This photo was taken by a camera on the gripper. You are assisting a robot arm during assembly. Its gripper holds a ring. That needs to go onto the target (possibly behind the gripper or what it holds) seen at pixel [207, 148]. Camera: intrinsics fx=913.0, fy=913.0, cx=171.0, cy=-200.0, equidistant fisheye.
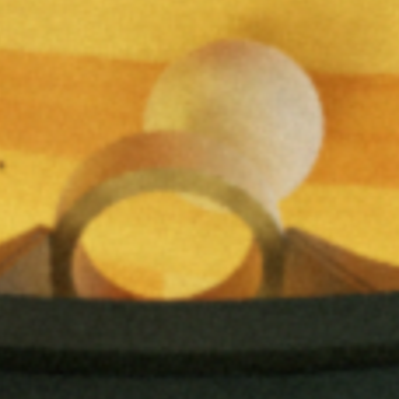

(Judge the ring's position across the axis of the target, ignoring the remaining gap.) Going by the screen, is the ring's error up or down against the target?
The error is down on the screen.

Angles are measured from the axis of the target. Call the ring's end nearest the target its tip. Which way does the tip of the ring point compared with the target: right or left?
Left

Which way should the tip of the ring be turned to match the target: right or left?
Right

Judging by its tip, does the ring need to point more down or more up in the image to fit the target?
down
